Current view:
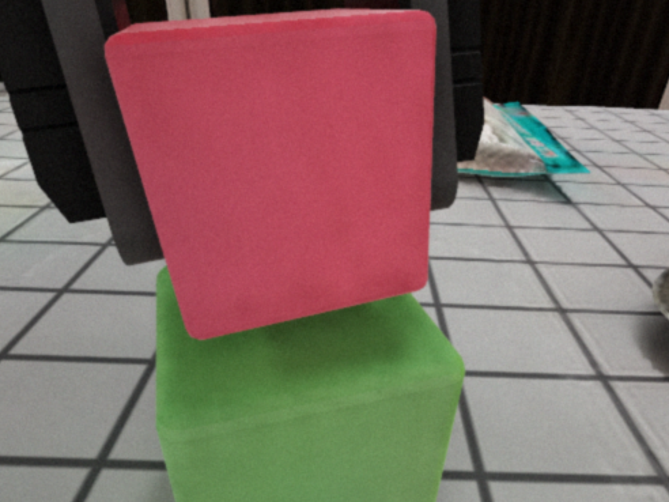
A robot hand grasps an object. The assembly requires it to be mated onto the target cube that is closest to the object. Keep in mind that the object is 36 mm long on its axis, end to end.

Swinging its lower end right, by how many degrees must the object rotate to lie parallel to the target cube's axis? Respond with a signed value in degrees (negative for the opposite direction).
-6

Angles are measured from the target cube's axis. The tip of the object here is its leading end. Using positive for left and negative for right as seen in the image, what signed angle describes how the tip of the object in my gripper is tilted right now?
-6°

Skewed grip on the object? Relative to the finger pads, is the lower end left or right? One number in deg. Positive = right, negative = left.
0
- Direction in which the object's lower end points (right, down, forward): [0.06, 0.84, 0.54]
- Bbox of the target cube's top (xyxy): [158, 237, 468, 421]
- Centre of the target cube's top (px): (294, 303)

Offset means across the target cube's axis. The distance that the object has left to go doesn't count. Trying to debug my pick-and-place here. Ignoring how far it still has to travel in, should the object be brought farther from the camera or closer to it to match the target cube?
Farther

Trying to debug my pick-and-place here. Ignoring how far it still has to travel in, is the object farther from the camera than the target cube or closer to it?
Closer
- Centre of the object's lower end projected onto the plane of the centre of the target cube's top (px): (292, 311)

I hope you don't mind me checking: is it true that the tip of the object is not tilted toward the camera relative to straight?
No

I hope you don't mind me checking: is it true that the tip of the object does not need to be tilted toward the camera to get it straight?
Yes

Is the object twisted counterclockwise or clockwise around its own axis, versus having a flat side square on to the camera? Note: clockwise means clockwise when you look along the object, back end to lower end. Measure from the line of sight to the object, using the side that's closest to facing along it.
Counterclockwise
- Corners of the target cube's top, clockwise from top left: (158, 260), (370, 237), (468, 359), (159, 421)
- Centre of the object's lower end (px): (291, 263)
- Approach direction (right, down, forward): [-0.04, 0.83, 0.55]
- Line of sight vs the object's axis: 63 degrees
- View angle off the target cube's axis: 56 degrees
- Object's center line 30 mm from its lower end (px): (264, 71)
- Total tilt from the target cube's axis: 6 degrees
